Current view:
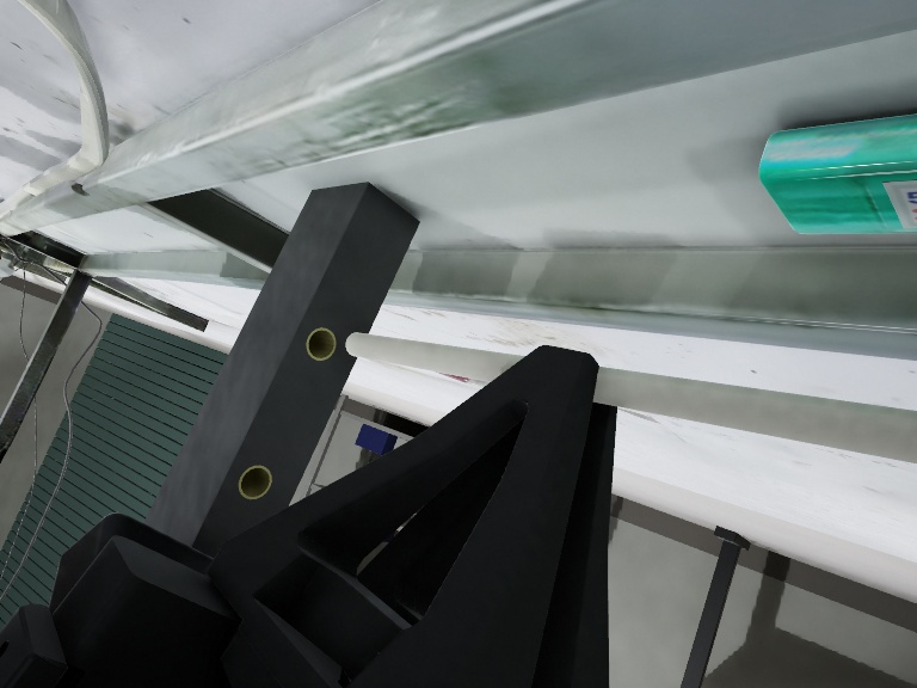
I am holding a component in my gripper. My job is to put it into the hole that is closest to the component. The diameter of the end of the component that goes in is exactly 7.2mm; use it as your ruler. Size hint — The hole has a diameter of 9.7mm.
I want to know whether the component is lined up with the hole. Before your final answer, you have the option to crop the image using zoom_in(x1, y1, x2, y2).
zoom_in(220, 220, 400, 400)
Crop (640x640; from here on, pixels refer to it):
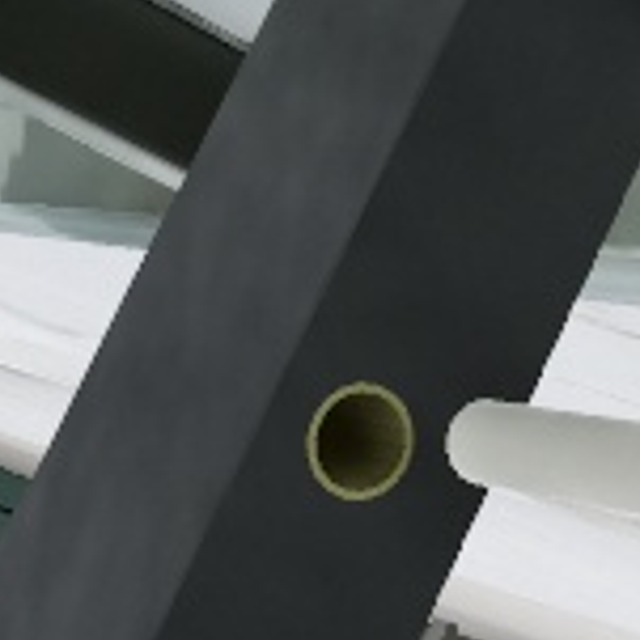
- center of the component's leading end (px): (479, 441)
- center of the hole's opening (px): (361, 441)
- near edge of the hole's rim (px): (316, 431)
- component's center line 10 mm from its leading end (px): (546, 452)
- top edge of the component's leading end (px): (488, 399)
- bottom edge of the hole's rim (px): (349, 491)
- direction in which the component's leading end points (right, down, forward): [-0.66, -0.09, 0.75]
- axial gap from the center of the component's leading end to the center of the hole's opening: 31.4 mm
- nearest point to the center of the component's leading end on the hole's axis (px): (536, 483)
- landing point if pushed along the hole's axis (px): (306, 403)
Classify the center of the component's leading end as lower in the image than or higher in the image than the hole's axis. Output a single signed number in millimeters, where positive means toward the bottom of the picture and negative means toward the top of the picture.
-2.4
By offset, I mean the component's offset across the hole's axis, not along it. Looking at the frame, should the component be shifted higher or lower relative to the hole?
Lower
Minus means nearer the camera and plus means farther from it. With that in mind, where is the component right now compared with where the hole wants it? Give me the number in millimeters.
-6.6 mm
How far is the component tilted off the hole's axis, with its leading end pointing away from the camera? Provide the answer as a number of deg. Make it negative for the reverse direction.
-1
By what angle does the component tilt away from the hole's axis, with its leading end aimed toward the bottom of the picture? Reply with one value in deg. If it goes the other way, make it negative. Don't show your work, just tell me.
2
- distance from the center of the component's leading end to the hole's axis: 7.0 mm
